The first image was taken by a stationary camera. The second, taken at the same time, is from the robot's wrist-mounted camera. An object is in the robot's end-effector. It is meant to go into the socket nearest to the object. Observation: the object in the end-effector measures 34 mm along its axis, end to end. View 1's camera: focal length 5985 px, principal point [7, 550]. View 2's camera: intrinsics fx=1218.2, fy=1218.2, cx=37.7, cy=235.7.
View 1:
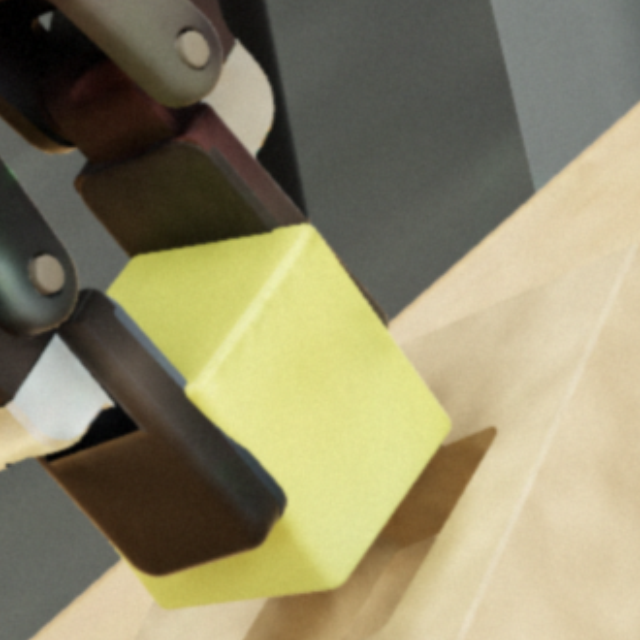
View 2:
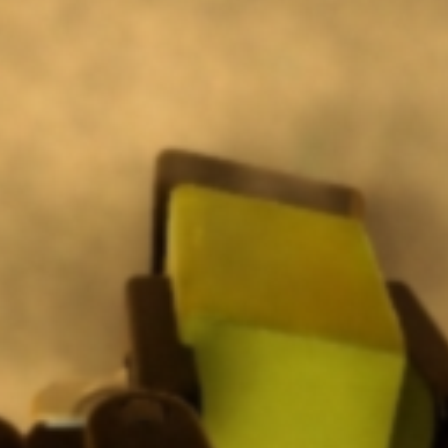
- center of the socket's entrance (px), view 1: [355, 560]
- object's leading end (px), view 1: [307, 518]
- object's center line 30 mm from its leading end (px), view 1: [179, 342]
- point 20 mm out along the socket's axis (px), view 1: [242, 455]
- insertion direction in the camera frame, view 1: [0.70, 0.62, 0.35]
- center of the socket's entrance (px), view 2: [254, 267]
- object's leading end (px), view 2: [258, 283]
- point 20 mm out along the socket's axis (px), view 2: [267, 312]
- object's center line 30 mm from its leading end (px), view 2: [284, 409]
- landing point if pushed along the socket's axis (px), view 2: [253, 266]
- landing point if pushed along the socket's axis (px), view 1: [354, 561]
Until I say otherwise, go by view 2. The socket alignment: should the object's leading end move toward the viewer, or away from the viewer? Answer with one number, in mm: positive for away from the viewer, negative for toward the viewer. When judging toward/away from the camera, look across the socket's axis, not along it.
0.2
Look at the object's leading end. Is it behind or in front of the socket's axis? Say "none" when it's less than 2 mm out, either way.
none
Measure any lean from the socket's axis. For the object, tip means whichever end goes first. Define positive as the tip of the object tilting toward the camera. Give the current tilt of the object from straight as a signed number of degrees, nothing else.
13
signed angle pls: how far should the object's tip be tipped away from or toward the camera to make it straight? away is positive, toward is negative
+13°
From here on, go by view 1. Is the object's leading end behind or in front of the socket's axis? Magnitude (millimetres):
behind, 0.1 mm
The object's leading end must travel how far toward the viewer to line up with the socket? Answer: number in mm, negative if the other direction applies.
0.1
